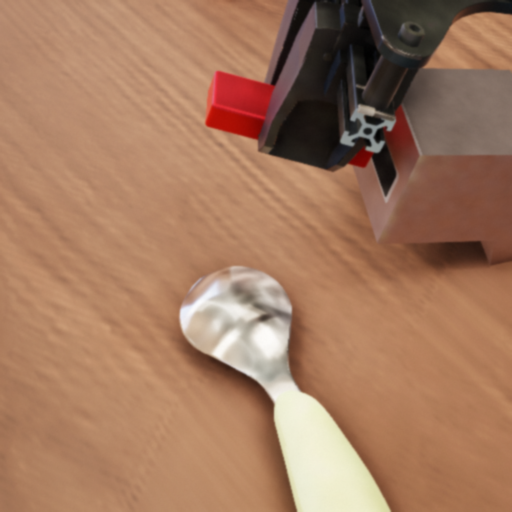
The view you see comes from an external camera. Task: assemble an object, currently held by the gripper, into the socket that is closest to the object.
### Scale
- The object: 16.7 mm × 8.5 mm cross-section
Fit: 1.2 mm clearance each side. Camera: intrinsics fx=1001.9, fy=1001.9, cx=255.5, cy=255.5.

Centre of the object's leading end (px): [370, 140]
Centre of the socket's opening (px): [382, 161]
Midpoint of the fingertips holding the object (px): [300, 133]
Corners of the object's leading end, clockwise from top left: [374, 111], [377, 149], [365, 169], [363, 132]
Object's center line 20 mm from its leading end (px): [305, 123]
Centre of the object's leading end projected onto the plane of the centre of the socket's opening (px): [378, 140]
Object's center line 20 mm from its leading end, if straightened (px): [305, 140]
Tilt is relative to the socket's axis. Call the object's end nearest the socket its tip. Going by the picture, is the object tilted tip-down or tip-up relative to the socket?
tip-down
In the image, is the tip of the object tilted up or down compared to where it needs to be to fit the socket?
down
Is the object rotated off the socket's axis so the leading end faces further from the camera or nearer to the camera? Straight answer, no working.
Nearer
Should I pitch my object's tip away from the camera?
Yes.
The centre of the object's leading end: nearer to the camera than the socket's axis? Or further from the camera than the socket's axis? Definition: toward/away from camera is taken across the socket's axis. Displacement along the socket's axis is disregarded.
Further
